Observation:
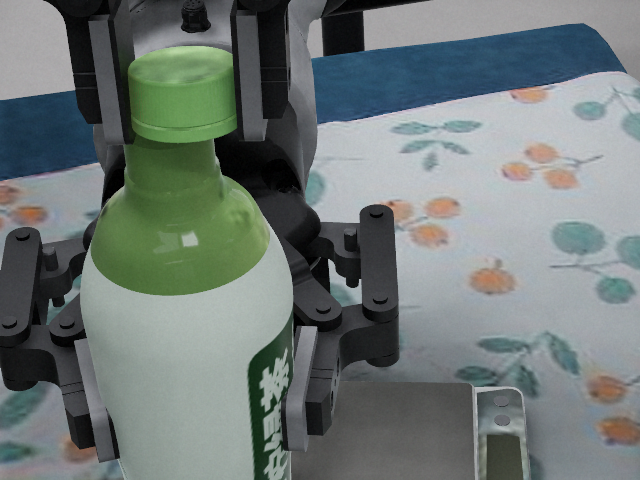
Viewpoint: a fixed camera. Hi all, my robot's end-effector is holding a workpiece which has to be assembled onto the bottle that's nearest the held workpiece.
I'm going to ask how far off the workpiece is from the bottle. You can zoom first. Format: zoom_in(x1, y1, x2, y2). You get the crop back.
zoom_in(90, 0, 340, 250)
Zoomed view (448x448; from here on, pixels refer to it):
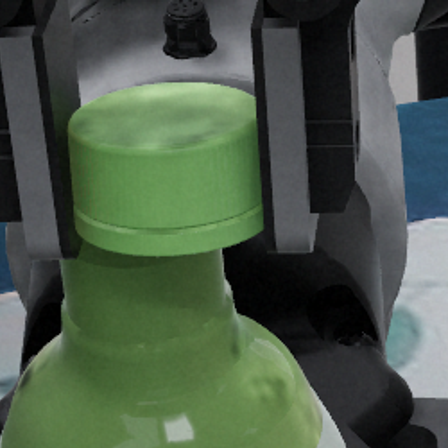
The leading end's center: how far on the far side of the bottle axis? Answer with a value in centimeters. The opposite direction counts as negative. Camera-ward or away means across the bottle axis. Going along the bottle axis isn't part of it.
-0.71
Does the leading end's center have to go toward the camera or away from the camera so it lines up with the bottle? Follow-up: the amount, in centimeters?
Away, 0.71 cm
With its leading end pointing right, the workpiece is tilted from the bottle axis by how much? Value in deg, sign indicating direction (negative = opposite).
-2
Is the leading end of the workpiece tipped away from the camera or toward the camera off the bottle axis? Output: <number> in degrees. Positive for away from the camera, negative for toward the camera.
-10
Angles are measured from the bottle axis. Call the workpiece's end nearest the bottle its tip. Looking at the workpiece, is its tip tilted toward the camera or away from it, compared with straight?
toward
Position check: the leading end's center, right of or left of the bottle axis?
Right
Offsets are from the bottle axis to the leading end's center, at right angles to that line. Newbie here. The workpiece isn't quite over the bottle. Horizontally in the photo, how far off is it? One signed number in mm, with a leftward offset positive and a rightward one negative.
-5.9 mm
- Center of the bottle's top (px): [137, 222]
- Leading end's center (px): [175, 218]
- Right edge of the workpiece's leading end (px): [275, 209]
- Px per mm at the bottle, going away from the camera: 3.4
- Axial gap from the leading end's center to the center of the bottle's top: 0.45 cm
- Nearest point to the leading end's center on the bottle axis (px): [134, 198]
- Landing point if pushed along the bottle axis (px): [178, 242]
